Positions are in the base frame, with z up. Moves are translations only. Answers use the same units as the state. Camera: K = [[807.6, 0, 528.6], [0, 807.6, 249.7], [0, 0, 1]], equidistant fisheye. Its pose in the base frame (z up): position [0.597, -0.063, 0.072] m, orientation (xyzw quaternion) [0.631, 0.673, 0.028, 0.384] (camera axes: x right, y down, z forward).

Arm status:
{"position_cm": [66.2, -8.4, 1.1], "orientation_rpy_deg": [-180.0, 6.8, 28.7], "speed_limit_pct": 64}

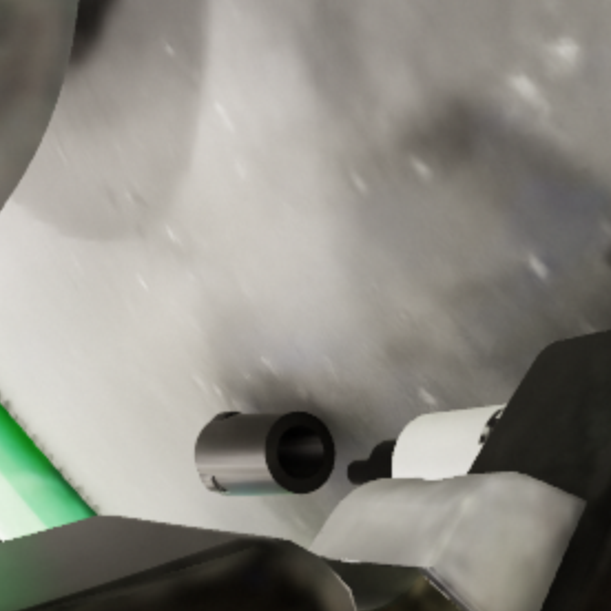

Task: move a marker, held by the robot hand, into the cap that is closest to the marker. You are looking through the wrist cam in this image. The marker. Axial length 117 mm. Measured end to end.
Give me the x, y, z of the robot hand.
[66.2, -8.4, 1.1]
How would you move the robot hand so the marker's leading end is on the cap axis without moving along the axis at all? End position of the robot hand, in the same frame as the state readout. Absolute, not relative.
[66.5, -8.3, 0.2]
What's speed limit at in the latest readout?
64%
